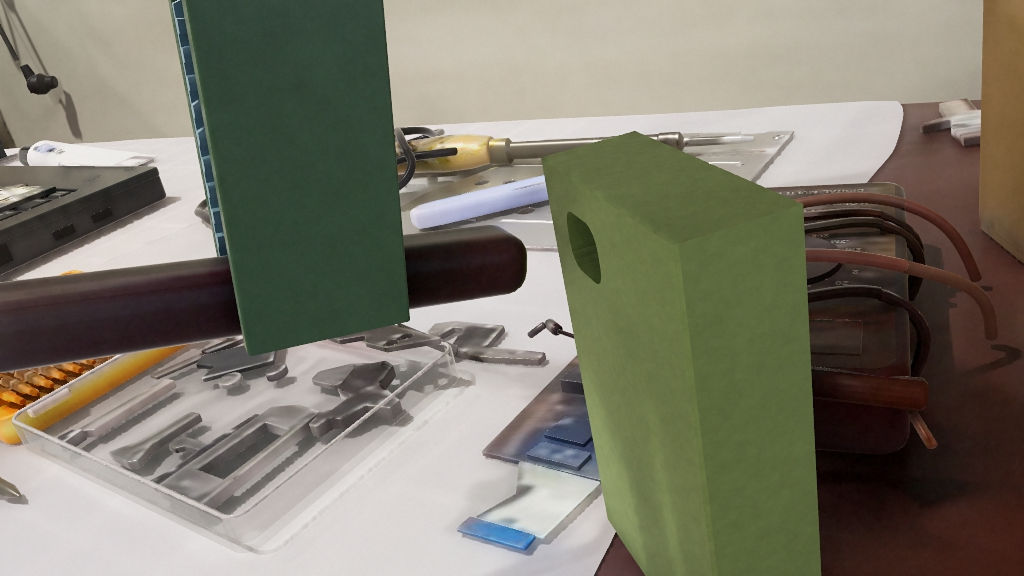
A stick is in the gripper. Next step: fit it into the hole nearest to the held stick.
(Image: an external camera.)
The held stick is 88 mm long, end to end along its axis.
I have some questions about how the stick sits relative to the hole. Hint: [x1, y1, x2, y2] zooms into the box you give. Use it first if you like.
[410, 110, 660, 360]
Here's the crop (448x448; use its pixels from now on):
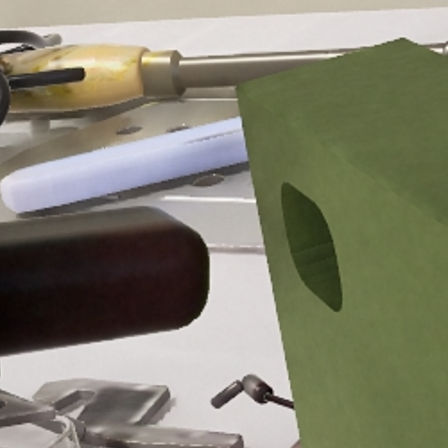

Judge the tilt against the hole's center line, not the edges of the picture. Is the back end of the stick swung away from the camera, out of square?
No

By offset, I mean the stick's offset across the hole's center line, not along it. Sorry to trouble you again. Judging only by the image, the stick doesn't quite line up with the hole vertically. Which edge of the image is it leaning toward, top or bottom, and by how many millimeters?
Top, 2.0 mm

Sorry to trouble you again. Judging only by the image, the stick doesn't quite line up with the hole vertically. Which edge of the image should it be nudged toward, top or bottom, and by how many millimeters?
Bottom, 2.0 mm

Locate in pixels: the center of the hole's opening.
[310, 246]

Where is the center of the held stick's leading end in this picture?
[192, 262]

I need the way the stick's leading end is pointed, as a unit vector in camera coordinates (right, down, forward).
[0.91, -0.14, 0.40]

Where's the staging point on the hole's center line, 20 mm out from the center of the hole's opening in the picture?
[119, 305]

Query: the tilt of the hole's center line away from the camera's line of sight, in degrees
73°

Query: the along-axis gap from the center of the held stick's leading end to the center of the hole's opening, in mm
11.7 mm

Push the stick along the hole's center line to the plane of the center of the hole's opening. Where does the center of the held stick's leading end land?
[303, 228]
